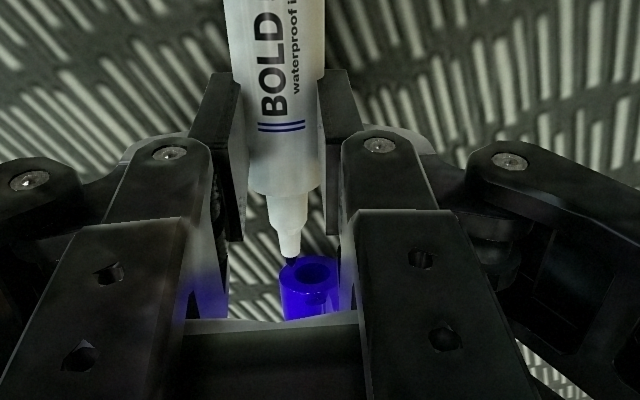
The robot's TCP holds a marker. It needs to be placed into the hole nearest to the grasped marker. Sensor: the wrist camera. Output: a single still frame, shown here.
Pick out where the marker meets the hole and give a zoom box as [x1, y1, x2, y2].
[230, 210, 350, 330]
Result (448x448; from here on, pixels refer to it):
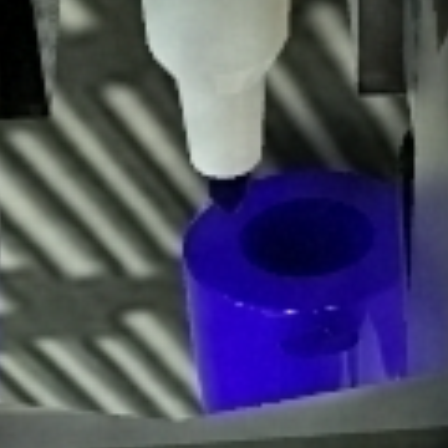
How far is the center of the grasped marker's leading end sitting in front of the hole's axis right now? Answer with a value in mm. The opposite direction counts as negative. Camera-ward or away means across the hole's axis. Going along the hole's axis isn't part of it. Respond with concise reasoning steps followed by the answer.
Leading end at (229, 213), hole at (306, 238)
Gap along the axis ≈ 5.0 mm
Pushed straight in, it lands at (231, 247)
Its miss has a component of 6.4 px toward the viewer
Scale that way ≈ 8.81 px/mm
Offset = 6.4 / 8.81 = 0.7 mm
Answer: 0.7
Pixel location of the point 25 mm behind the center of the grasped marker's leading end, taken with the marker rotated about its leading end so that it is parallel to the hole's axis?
(218, 12)
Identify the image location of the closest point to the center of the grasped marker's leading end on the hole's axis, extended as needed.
(306, 203)
